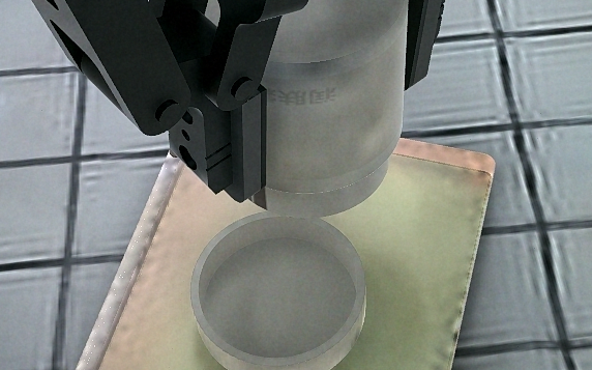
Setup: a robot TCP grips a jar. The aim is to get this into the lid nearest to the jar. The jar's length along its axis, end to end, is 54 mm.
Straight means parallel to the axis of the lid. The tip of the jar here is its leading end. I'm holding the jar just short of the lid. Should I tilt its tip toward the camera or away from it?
Away from the camera.

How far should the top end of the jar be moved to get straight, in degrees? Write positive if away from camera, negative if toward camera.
-7°

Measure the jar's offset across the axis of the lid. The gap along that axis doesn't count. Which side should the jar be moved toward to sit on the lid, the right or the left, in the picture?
left

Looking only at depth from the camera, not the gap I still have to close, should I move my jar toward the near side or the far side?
Toward the near side.

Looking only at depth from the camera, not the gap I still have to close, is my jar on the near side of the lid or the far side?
It's on the far side.

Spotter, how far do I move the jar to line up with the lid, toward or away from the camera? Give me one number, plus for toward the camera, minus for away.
+23 mm
